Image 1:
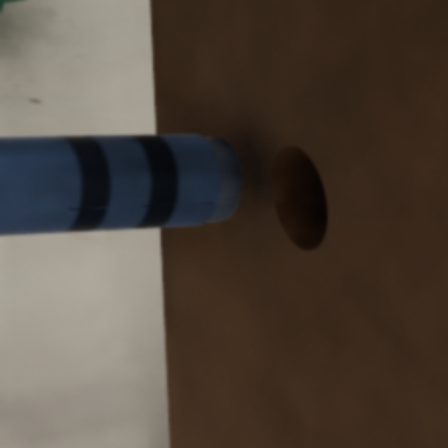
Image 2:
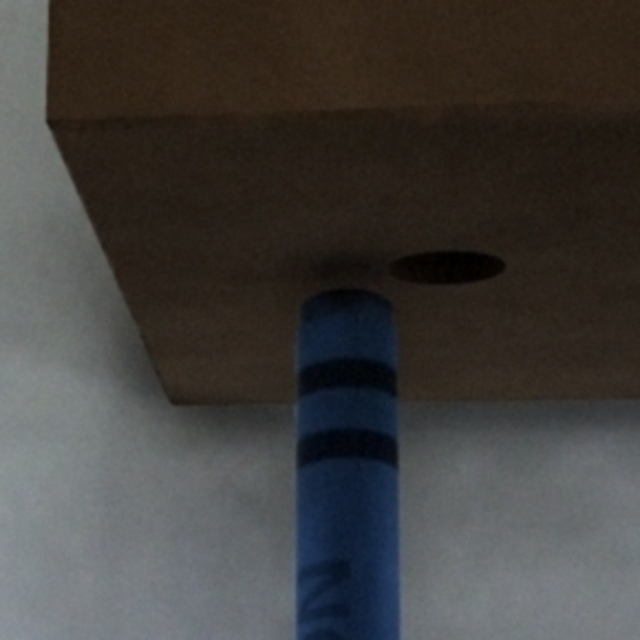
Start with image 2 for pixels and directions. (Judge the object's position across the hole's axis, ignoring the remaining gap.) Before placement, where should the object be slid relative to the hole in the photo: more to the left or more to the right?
It should be slid more to the right.
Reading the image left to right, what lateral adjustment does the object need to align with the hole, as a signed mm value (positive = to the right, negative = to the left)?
+7.7 mm
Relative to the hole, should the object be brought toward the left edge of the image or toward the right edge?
It should be brought toward the right edge.
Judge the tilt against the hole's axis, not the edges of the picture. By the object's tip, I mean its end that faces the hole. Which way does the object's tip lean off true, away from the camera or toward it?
Away
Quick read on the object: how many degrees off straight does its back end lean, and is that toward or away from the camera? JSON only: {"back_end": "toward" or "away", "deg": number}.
{"back_end": "toward", "deg": 10}
